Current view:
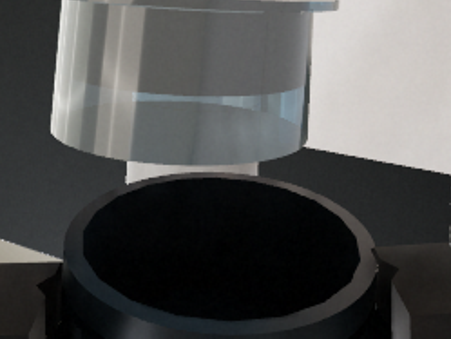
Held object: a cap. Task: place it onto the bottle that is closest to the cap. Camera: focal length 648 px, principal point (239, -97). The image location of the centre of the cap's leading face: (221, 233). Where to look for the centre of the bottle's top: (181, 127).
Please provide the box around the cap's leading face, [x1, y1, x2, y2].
[65, 170, 377, 334]
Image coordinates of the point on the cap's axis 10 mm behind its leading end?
(217, 311)
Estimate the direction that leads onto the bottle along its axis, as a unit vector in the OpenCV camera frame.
[0.06, -0.99, 0.10]
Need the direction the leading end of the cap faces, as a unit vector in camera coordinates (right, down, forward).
[0.06, -1.00, 0.00]
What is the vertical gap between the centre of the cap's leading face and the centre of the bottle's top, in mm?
13
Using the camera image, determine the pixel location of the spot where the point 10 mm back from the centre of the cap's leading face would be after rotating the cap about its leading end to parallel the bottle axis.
(216, 316)
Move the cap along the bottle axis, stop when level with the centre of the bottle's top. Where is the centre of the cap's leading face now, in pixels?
(228, 129)
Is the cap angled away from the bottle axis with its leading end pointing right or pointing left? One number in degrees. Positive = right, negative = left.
0
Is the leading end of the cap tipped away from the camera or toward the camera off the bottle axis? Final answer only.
toward
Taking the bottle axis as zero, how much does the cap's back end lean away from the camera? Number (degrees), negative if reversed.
6
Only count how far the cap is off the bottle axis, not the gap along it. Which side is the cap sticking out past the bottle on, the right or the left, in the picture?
right
